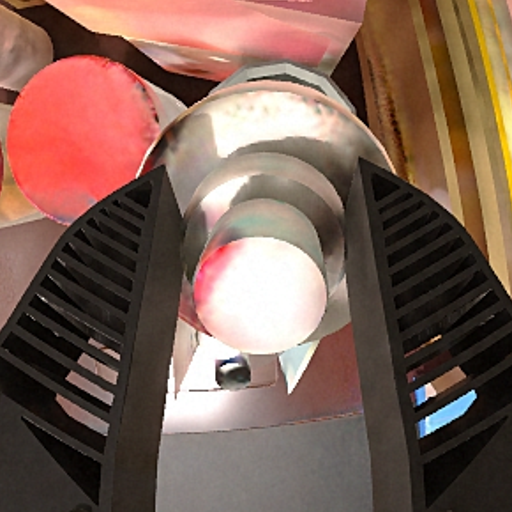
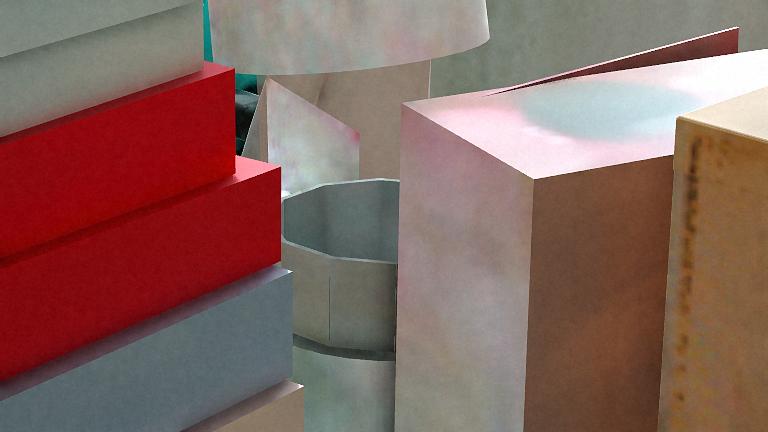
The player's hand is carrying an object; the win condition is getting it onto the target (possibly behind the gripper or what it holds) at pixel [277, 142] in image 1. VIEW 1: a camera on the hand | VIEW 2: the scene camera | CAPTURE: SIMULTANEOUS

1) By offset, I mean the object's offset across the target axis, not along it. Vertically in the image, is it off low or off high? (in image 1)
Low
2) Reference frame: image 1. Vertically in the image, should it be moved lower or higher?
Higher
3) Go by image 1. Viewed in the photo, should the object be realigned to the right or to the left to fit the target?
Right
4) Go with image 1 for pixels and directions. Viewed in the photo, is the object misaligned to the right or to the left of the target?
Left
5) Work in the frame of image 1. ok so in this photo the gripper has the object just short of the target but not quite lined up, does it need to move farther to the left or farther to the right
farther to the right
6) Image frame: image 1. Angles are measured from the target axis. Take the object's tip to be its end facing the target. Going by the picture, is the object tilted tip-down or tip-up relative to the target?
tip-up
